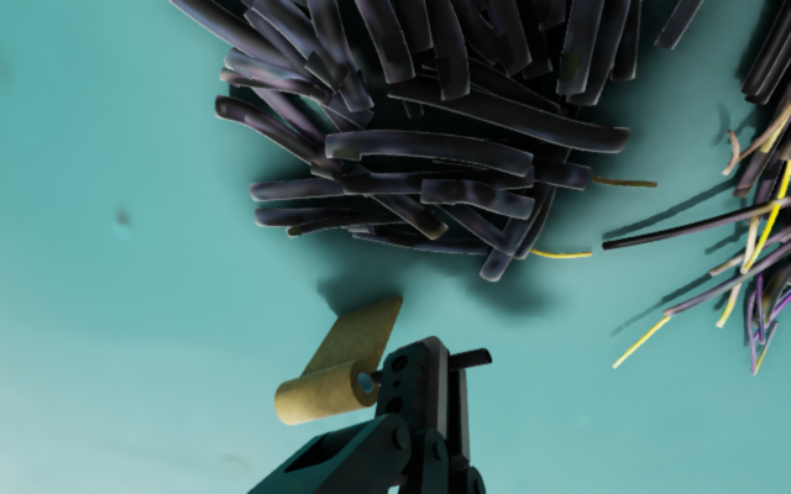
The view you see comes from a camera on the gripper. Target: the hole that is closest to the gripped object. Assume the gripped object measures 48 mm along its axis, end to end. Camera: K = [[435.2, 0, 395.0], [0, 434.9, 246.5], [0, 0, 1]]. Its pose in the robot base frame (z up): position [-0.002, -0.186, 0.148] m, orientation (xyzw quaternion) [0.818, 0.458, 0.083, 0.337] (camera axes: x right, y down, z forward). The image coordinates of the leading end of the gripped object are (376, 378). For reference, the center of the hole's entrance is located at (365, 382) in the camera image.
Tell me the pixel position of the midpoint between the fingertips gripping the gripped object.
(426, 373)
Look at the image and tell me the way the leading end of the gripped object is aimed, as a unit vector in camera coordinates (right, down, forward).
[-0.80, 0.31, 0.51]
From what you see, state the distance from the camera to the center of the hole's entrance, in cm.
17.8 cm
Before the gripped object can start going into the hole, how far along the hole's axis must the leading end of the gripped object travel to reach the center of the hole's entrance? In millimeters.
3.6 mm
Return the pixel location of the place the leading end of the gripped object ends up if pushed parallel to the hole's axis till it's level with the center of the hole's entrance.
(369, 380)
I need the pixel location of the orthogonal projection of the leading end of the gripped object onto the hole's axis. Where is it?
(372, 380)
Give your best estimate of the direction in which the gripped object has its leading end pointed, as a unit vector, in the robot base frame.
[-0.01, -1.00, -0.06]
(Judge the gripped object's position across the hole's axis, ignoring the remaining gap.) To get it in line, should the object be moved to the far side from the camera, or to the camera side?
To the camera side, 2.6 mm.
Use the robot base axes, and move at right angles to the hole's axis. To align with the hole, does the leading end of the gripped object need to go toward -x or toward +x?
-x
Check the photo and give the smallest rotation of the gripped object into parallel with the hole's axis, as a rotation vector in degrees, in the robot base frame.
[-3, 0, 0]
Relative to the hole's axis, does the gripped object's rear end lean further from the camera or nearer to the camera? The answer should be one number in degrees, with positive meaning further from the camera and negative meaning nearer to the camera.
-1.9
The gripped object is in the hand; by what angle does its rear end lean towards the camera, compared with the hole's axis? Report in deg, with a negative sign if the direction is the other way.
1.9
